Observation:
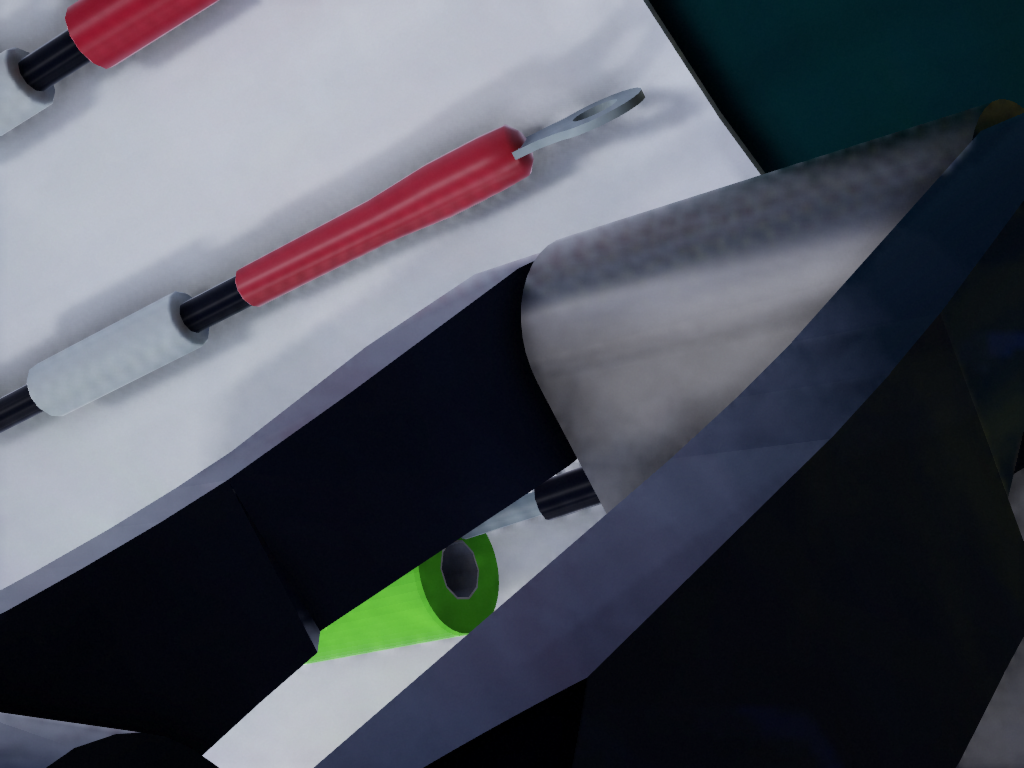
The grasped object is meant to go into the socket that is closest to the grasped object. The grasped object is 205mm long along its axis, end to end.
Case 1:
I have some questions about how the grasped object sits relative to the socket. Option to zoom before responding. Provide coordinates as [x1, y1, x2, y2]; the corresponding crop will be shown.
[390, 380, 600, 590]
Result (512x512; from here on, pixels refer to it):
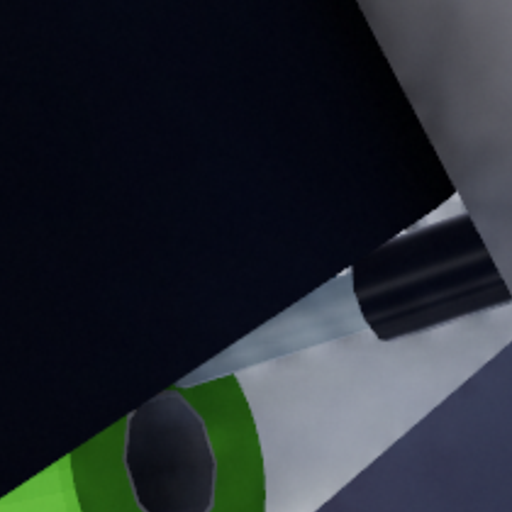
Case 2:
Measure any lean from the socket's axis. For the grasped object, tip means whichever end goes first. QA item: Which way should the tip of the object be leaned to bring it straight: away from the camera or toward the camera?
The tip should be leaned 9° away from the camera.
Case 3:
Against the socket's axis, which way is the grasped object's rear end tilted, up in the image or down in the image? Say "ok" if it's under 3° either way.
up
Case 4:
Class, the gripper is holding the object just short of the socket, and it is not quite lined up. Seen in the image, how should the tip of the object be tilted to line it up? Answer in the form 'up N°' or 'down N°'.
up 4°
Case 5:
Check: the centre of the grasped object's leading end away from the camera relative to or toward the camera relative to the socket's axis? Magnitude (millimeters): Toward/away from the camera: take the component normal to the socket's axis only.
away, 1 mm
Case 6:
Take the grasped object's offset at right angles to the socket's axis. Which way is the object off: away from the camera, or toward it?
away
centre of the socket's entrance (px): [170, 461]
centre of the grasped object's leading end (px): [176, 362]
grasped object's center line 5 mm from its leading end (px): [274, 329]
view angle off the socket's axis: 52°
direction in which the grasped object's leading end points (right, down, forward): [-0.86, 0.33, 0.39]
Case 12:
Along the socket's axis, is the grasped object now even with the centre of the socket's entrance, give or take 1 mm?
yes
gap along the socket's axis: 1 mm
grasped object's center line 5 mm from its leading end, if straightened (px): [267, 340]
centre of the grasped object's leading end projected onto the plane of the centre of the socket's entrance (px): [167, 365]
